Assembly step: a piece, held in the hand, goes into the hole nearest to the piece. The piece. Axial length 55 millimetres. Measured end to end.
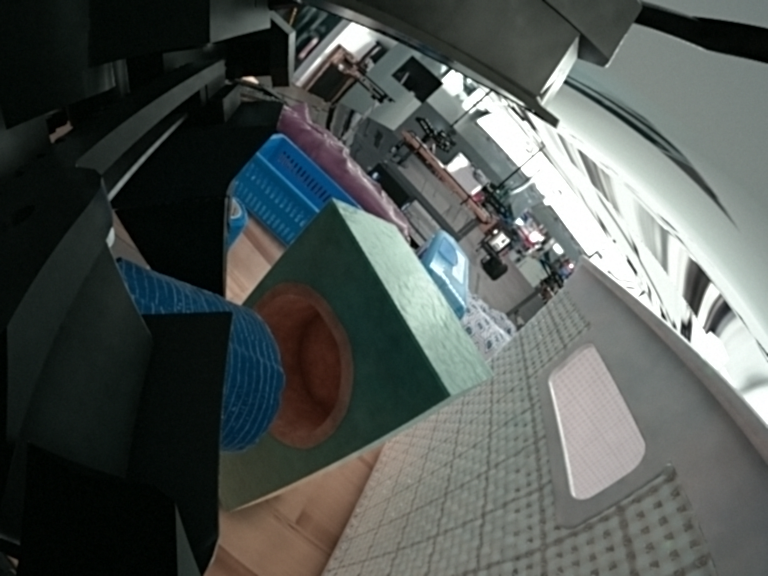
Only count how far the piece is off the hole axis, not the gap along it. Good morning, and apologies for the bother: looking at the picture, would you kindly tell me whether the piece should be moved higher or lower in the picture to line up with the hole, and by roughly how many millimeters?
Higher, by 5 mm
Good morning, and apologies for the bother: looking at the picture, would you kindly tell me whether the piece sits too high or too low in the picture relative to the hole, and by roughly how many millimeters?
Too low, by 5 mm
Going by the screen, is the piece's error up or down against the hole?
The error is down on the screen.
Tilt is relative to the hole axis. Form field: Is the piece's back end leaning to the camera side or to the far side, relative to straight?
The back end leans 4° to the camera side.
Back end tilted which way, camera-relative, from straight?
Toward the camera.
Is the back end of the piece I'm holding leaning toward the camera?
Yes.
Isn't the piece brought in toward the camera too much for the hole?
Yes
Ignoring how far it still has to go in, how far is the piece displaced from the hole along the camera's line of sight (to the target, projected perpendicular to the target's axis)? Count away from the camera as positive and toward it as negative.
-2 mm
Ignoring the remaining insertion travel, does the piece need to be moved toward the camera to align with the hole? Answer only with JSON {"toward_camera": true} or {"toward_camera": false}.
{"toward_camera": false}
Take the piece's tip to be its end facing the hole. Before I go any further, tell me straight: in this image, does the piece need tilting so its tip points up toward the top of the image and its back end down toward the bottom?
Yes
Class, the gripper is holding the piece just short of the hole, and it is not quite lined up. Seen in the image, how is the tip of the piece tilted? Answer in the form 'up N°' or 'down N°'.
down 14°
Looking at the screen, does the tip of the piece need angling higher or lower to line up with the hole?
Higher
